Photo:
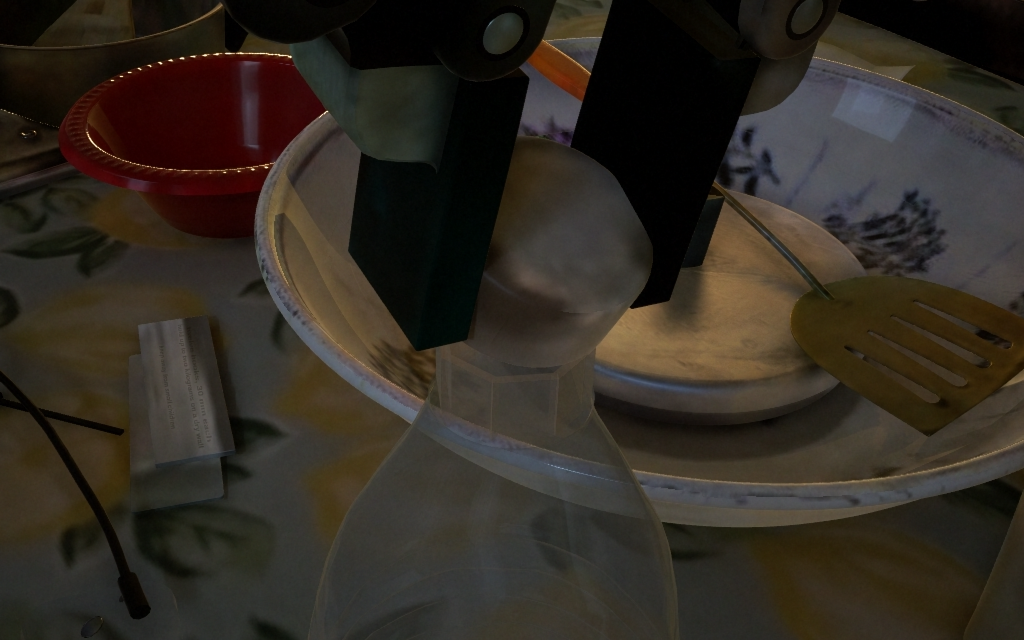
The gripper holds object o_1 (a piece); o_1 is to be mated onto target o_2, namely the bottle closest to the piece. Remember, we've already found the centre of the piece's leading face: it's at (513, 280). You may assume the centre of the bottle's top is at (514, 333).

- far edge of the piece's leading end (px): (527, 203)
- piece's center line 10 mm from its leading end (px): (540, 236)
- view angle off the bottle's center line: 53.9 degrees
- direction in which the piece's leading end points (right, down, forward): [-0.34, 0.53, 0.77]
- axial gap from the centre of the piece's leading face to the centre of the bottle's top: 10.7 mm
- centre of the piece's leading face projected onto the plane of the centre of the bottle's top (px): (511, 344)

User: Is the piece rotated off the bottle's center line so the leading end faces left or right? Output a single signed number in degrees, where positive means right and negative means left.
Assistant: -18.9

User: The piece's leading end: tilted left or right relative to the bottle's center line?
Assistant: left

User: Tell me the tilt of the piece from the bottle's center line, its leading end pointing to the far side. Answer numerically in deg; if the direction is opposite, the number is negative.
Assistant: 19.5
